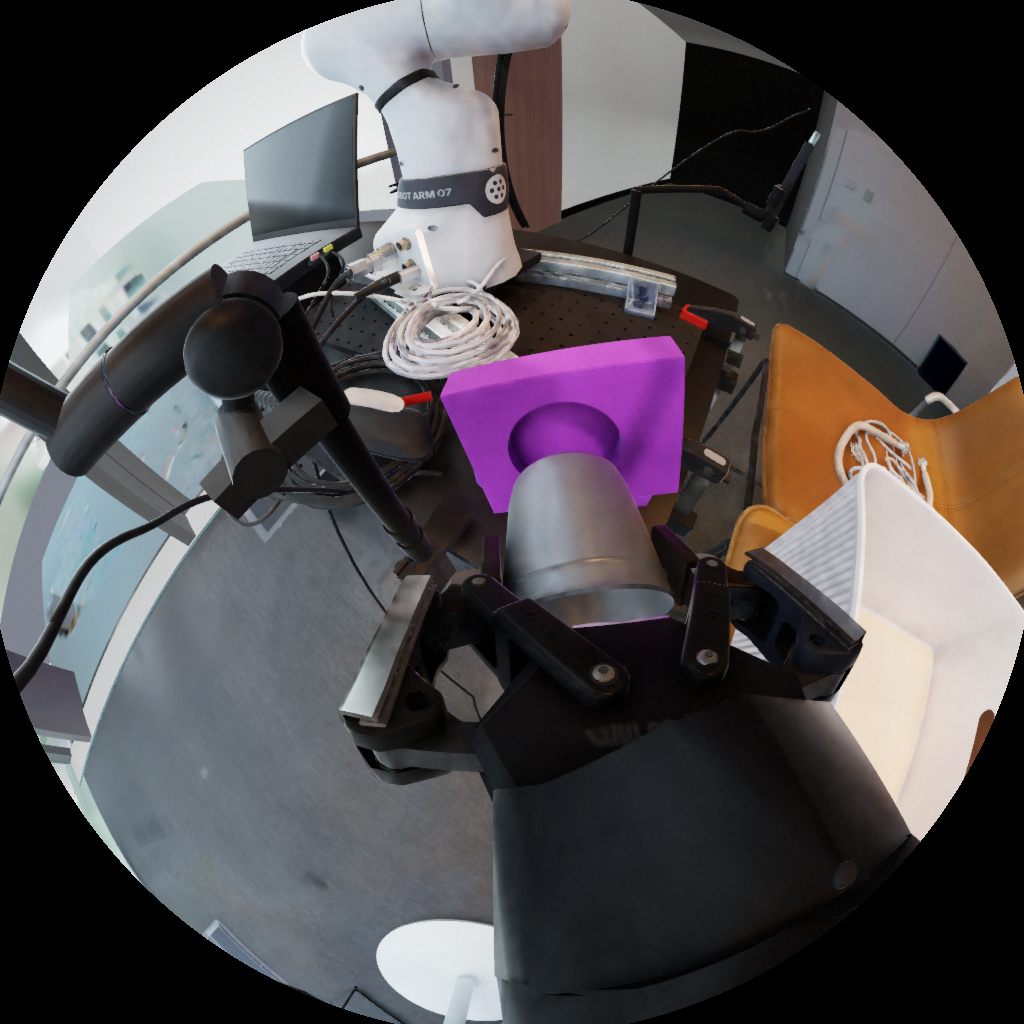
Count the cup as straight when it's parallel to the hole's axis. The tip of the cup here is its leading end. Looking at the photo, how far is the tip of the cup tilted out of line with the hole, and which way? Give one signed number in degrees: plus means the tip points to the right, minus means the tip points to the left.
-7°
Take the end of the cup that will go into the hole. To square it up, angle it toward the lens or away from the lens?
Away from the lens
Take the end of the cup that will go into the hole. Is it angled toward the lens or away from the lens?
Toward the lens
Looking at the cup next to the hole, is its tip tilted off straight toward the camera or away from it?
Its tip is tilted off toward the camera.
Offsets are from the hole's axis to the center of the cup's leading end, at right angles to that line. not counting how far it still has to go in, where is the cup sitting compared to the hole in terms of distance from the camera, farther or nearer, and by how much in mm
farther, 3 mm
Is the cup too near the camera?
No
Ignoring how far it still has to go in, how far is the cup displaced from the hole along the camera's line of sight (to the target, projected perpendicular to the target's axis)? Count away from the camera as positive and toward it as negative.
+3 mm
